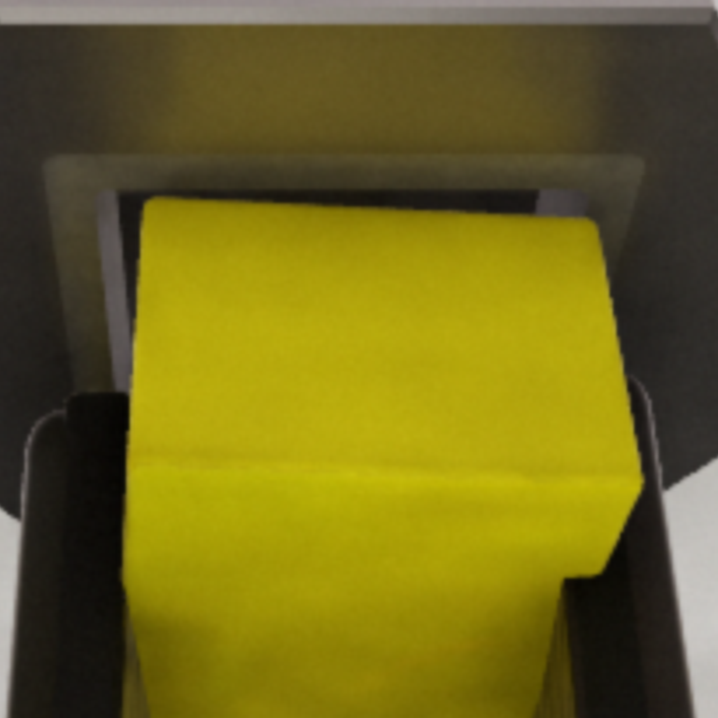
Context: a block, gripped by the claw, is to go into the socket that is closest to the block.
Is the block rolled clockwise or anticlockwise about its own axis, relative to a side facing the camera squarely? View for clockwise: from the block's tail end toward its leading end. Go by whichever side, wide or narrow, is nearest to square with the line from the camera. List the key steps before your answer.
Across its leading end, its midline runs from (135, 350) to (543, 368)
Square to the camera, that would run from (137, 366) to (547, 352)
So it's rolled about 8° clockwise
=> Clockwise

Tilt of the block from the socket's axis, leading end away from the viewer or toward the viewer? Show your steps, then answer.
If it were straight, the block would be seen about 59° from end-on
It's seen about 57° from end-on
Its tail end leans 59 - 57 = 2° toward the viewer, so its leading end points away from the viewer
=> Away

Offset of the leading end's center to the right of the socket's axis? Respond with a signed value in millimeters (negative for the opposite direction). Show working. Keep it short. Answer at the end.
Leading end at (341, 359), socket at (331, 351)
Gap along the axis ≈ 1.9 mm
Pushed straight in, it lands at (340, 333)
Its miss has a component of 9.2 px to the right
Scale that way ≈ 15.42 px/mm
Offset = 9.2 / 15.42 = 0.6 mm
=> +0.6

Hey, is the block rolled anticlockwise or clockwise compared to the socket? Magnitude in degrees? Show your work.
Across its leading end, its midline runs from (135, 350) to (543, 368)
Matched to the socket, that would run from (136, 358) to (546, 359)
So it's rolled about 4° clockwise
=> Clockwise, 4 deg

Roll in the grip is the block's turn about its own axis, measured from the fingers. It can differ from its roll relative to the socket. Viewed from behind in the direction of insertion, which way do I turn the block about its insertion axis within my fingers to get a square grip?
Anticlockwise

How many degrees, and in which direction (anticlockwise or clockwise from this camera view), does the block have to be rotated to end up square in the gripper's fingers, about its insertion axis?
7°, anticlockwise

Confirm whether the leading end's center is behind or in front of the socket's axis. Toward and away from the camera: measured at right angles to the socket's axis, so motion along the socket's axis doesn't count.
In front

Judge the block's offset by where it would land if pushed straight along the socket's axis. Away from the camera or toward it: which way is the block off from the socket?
toward

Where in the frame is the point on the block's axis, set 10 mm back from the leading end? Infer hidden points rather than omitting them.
(347, 503)

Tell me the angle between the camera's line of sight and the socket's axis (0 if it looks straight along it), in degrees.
59 deg

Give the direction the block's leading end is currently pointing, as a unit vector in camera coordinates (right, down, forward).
[0.00, -0.70, 0.71]

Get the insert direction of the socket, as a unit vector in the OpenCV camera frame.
[-0.01, -0.72, 0.69]

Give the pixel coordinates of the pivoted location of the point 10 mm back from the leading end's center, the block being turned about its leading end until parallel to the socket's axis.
(347, 506)

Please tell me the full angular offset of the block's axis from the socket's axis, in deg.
2 deg
